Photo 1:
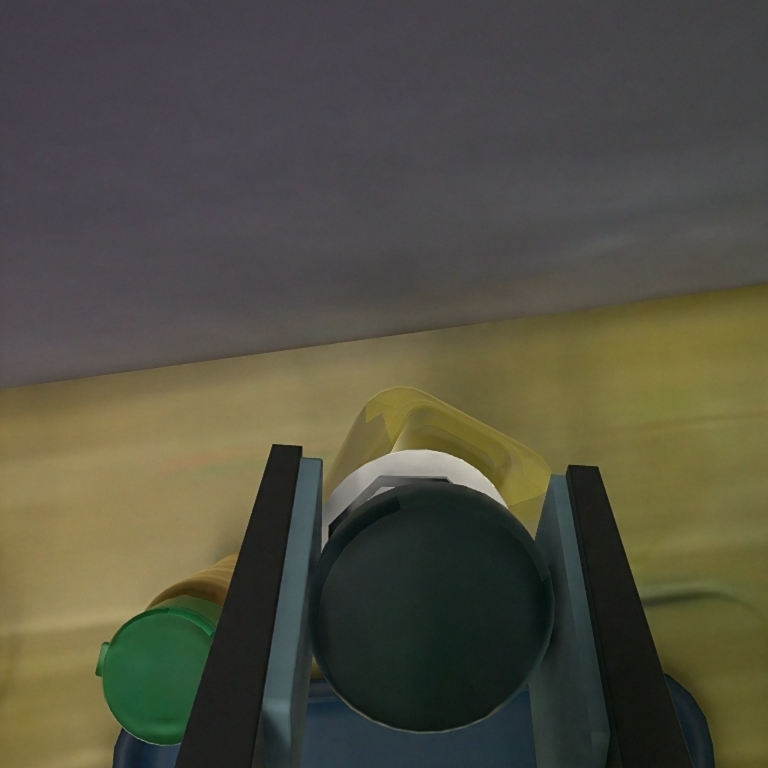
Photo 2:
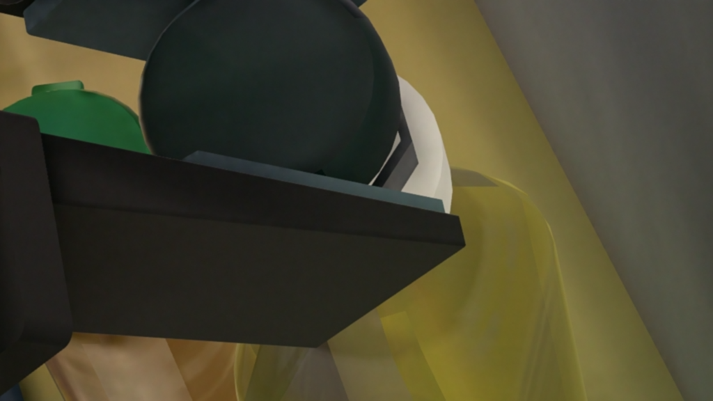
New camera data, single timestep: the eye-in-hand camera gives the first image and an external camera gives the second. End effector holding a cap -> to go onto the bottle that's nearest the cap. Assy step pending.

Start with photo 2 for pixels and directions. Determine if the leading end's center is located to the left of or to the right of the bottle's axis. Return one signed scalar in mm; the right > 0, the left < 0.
-3
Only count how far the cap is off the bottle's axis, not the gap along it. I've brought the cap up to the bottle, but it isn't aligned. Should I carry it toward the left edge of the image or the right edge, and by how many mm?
The right edge, 3 mm
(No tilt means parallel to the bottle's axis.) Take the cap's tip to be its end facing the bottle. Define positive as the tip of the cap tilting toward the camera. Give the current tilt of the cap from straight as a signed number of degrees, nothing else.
-5
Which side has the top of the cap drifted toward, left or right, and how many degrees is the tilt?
Left, 5°
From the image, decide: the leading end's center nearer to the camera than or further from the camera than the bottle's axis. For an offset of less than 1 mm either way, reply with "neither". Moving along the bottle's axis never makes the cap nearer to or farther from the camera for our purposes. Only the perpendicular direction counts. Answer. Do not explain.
Nearer
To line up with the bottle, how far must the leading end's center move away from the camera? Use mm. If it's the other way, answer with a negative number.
3
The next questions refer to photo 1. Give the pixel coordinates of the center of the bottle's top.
(411, 561)
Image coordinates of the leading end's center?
(427, 597)
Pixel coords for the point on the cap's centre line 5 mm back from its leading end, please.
(430, 607)
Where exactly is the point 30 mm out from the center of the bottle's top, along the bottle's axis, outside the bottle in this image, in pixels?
(396, 601)
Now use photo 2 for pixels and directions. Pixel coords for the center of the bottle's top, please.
(309, 136)
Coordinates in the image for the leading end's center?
(276, 114)
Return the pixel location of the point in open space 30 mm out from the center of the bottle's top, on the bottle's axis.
(265, 7)
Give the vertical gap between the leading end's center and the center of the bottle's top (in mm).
12 mm
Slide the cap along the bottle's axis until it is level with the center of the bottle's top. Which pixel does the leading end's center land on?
(292, 161)
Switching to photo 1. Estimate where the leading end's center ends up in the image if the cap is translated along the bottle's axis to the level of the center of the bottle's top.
(430, 582)
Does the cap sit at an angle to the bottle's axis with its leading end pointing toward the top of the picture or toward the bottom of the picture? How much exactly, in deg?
Up, 4°
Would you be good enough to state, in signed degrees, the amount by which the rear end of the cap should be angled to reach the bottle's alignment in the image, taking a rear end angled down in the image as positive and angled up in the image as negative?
-4°
